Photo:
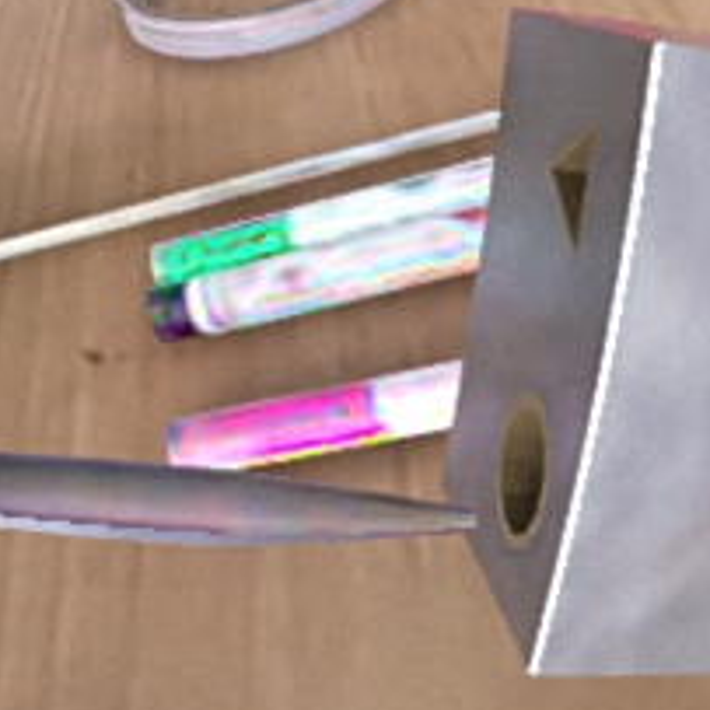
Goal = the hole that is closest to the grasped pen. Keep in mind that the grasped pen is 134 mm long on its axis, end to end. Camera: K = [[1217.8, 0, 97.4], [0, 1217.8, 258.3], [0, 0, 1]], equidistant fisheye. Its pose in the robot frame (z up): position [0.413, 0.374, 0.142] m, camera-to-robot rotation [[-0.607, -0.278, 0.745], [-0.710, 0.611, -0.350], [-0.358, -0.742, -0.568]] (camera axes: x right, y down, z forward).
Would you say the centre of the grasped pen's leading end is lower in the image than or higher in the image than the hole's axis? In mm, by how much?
5 mm lower

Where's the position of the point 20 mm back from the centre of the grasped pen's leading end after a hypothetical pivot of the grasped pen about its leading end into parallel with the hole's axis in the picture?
x=249, y=508

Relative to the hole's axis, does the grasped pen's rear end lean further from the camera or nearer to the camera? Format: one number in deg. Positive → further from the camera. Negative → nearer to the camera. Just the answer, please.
0.1

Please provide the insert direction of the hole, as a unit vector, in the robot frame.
[-0.64, -0.65, -0.40]

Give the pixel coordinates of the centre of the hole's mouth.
x=521, y=469

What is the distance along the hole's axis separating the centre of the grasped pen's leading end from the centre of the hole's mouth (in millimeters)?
4

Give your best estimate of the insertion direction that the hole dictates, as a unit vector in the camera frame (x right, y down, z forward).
[1.00, 0.08, -0.02]

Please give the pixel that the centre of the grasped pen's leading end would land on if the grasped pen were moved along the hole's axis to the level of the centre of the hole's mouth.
x=516, y=521

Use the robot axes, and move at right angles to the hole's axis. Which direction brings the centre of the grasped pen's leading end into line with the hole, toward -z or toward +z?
+z

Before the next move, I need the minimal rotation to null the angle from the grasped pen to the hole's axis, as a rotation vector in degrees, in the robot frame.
[0, 0, 0]

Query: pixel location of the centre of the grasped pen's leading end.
x=472, y=520

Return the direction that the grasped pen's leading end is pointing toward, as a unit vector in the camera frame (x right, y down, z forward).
[1.00, 0.08, -0.03]

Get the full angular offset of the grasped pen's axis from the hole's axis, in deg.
0.1
